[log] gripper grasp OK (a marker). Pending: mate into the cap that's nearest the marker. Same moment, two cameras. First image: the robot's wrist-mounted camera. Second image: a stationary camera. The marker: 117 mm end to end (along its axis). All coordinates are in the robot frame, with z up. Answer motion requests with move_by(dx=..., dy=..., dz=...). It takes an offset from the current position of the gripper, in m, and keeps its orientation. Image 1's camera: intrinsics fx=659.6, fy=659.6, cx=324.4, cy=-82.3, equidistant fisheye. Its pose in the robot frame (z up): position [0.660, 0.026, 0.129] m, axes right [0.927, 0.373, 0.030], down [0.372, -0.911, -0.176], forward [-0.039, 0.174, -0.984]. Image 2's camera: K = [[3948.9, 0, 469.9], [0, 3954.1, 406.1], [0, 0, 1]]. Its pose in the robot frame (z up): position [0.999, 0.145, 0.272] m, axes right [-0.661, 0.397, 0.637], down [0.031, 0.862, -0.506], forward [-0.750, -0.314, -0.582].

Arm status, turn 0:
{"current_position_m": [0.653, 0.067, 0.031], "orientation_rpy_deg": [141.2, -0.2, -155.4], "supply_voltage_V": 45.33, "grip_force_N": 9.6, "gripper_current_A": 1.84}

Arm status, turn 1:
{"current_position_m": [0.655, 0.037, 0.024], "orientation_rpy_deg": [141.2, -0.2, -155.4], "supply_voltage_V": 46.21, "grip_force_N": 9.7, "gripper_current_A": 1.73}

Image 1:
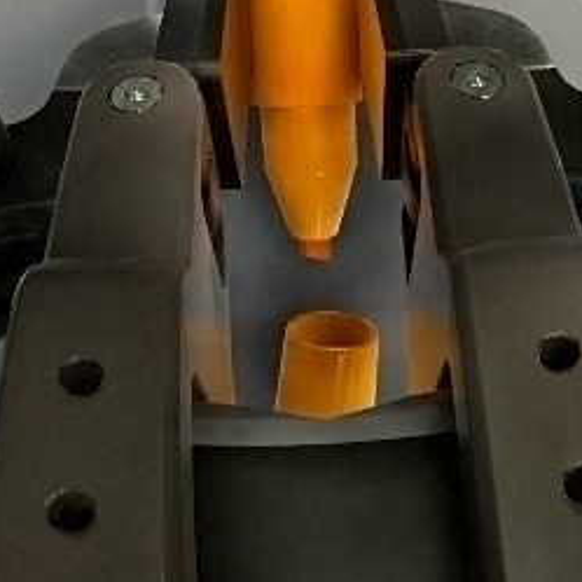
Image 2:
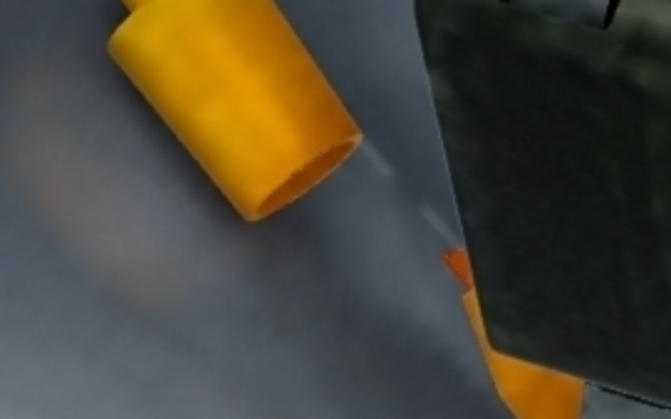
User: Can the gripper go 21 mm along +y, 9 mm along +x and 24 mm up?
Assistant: move_by(dx=0.009, dy=0.021, dz=0.024)
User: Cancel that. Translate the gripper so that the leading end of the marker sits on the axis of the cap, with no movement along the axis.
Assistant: move_by(dx=0.003, dy=0.001, dz=-0.008)
